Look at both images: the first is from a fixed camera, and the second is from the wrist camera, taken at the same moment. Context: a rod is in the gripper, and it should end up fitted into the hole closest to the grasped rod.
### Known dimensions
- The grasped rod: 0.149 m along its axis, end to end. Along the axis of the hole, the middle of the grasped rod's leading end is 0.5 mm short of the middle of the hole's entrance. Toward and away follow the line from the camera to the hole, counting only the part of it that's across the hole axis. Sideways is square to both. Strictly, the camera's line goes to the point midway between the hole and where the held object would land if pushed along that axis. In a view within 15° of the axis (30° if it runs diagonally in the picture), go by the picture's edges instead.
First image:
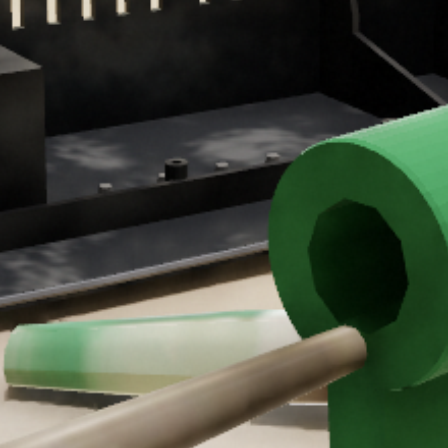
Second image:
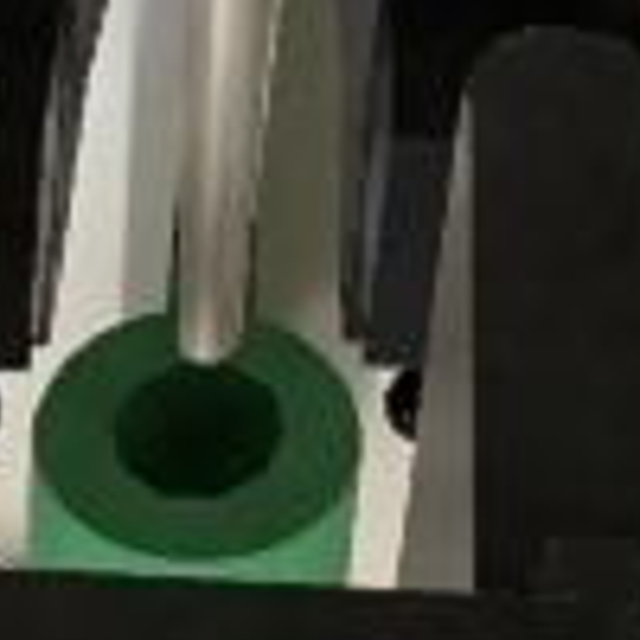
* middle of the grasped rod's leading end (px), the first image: (349, 348)
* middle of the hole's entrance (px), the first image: (356, 266)
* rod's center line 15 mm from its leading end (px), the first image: (222, 400)
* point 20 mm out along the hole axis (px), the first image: (180, 329)
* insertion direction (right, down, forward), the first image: [0.74, -0.17, 0.65]
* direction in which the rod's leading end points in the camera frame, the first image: [0.74, -0.17, 0.65]
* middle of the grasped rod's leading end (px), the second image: (208, 340)
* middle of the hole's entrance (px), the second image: (198, 429)
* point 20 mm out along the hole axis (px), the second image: (216, 204)
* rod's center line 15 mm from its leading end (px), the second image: (219, 174)
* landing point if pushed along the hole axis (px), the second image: (207, 345)
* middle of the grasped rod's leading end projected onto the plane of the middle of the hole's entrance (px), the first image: (354, 346)

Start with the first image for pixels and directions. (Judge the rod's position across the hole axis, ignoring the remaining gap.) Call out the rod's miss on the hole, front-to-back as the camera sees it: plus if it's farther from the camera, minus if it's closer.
+3.9 mm

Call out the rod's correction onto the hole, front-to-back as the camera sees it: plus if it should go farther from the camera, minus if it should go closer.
-3.9 mm

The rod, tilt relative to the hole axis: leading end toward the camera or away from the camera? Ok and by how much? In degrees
0°

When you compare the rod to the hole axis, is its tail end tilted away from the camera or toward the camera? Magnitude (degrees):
0°
